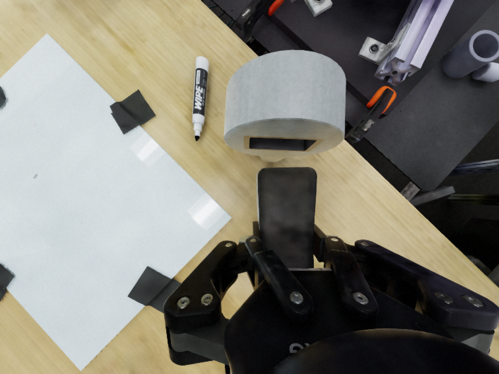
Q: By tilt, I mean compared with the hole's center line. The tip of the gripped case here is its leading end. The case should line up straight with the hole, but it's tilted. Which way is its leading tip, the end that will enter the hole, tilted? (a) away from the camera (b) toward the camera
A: b
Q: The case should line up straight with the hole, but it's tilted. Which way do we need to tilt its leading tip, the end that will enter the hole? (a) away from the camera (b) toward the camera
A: a
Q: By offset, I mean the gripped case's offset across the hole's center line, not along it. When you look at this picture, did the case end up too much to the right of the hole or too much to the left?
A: right
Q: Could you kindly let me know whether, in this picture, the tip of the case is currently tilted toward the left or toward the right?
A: The tip is tilted toward the left.
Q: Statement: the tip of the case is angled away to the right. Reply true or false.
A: false
